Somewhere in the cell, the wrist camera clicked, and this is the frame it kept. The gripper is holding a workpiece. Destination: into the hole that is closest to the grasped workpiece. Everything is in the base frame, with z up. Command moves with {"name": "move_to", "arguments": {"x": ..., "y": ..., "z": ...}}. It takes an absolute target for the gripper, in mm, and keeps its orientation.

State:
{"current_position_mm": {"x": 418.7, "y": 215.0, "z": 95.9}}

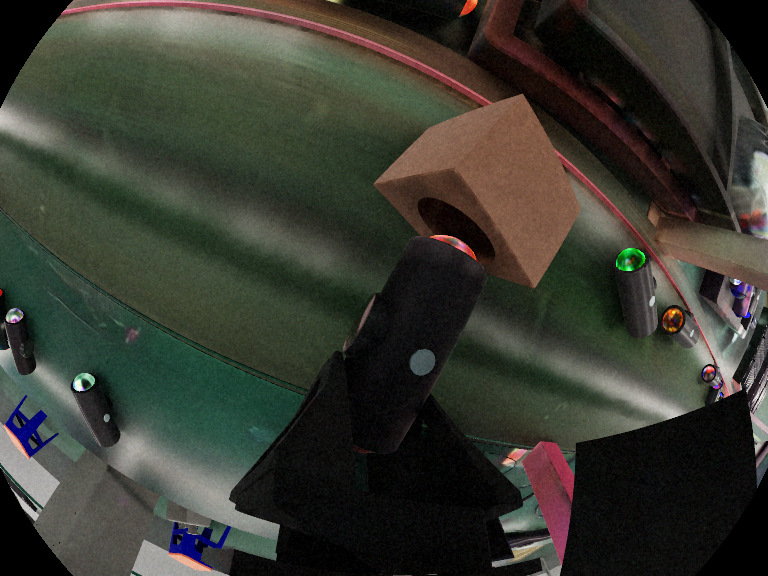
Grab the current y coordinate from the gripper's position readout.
215.0 mm
